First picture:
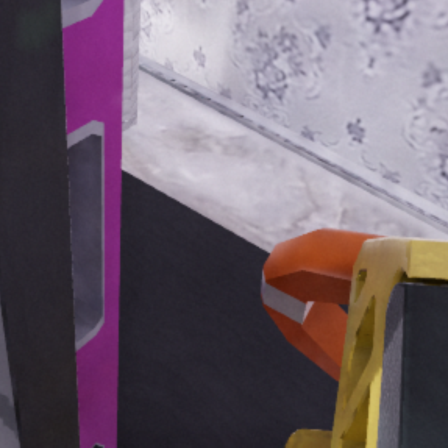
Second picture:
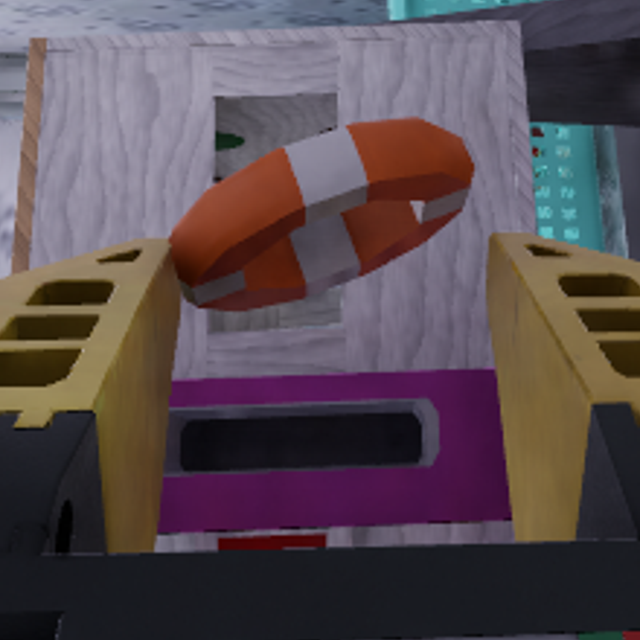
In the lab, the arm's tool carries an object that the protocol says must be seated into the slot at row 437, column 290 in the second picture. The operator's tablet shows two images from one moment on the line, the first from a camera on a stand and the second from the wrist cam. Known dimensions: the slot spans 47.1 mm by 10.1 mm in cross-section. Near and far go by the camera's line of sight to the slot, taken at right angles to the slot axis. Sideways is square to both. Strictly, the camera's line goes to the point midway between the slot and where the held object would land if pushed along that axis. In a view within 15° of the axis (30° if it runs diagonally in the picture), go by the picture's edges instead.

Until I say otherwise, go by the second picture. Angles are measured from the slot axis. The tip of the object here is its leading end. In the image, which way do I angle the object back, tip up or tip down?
Tip up
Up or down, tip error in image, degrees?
Down 7.4°
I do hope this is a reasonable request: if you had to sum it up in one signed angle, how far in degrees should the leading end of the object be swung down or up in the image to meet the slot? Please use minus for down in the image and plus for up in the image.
+7.4°
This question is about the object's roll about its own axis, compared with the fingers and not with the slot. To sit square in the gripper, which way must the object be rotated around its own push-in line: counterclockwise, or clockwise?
It must be rotated clockwise, by 19.8 degrees.
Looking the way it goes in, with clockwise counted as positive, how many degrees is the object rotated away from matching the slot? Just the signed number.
-19.3
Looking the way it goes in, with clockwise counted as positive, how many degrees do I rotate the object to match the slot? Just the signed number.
+19.3
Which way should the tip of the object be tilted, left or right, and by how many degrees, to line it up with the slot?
Right, 3.3 degrees
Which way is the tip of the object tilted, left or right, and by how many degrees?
Left, 3.3 degrees
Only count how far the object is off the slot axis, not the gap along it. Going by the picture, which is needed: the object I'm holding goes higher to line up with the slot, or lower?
lower
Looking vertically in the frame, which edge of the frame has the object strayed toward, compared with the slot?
The top edge
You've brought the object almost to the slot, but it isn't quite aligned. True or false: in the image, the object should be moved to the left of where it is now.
True
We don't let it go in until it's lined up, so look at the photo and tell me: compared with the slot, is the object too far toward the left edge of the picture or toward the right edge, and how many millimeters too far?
Toward the right edge, 6.5 mm
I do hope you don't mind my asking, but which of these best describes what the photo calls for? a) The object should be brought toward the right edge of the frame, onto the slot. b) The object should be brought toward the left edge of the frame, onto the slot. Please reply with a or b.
b
